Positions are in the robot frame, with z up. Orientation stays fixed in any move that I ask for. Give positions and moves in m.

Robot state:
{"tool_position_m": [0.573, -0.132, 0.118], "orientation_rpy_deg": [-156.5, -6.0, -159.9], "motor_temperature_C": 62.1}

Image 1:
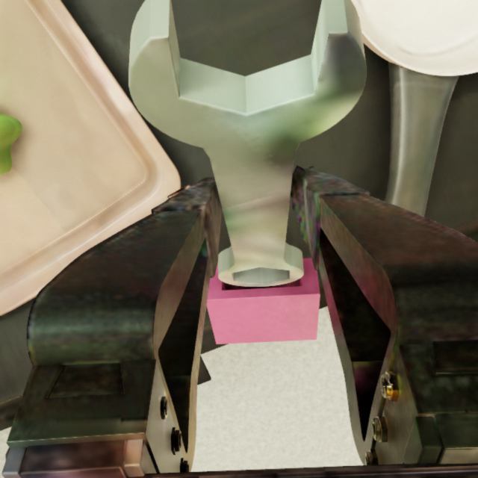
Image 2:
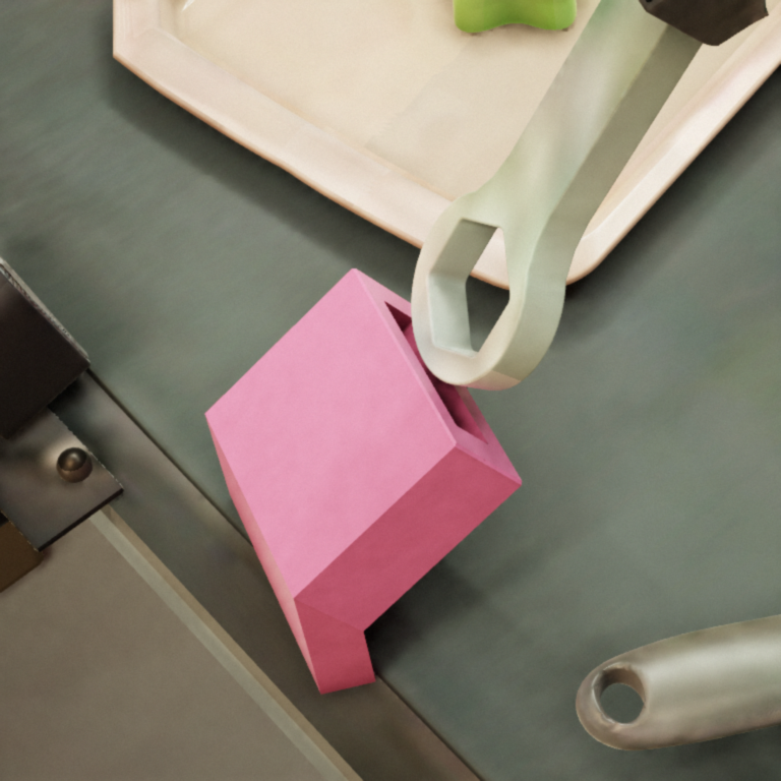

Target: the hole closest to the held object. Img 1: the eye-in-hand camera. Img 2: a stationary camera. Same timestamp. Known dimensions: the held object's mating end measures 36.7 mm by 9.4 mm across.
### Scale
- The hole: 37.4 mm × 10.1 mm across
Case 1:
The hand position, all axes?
[0.573, -0.132, 0.118]
